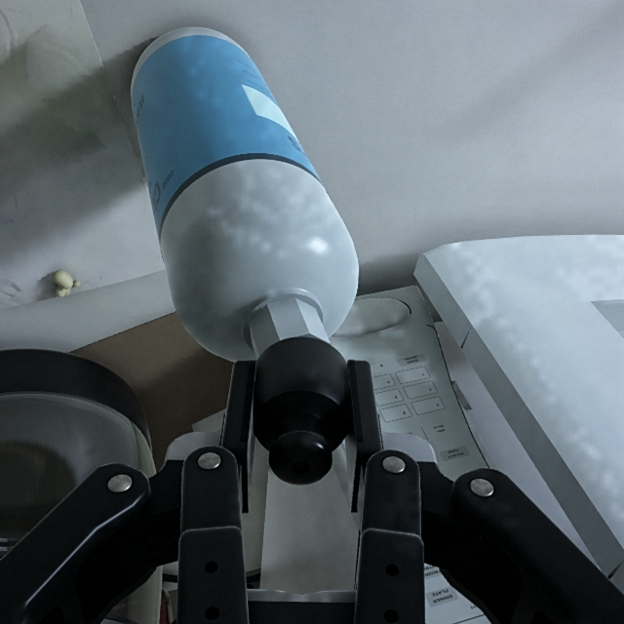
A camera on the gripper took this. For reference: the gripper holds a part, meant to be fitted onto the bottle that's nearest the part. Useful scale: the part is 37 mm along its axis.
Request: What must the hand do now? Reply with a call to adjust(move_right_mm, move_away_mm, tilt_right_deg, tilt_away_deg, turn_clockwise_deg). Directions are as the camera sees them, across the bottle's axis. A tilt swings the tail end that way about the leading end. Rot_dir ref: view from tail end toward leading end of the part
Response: adjust(0.0, 0.0, 13, 14, 0)
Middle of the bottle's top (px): [296, 361]
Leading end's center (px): [301, 373]
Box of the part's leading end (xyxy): [253, 334, 348, 410]
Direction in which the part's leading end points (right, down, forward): [-0.01, -0.54, 0.84]
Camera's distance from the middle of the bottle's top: 19.5 cm
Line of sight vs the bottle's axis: 49°
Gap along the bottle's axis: 5 mm
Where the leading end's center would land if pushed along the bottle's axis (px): [296, 362]
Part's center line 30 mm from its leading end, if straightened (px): [332, 457]
